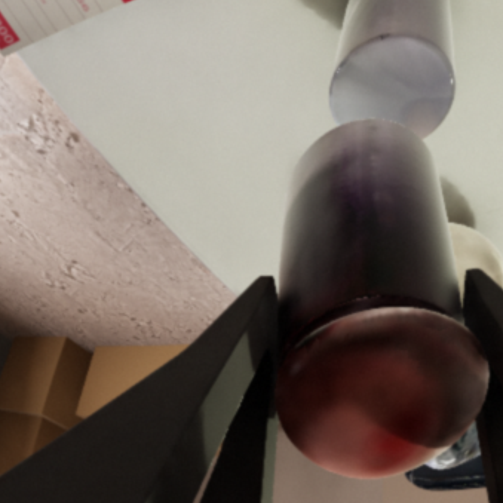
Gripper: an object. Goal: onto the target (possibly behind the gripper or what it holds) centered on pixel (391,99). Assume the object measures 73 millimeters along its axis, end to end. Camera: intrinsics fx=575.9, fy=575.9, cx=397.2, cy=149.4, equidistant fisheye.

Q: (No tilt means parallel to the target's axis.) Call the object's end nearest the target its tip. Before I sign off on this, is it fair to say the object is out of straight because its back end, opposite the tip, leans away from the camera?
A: No

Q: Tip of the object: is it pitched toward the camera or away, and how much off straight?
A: Away, 18°

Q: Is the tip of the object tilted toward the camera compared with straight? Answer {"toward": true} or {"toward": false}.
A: {"toward": false}

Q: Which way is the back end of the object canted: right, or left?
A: It's canted right.

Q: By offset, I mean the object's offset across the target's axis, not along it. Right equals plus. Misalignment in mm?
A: -6 mm
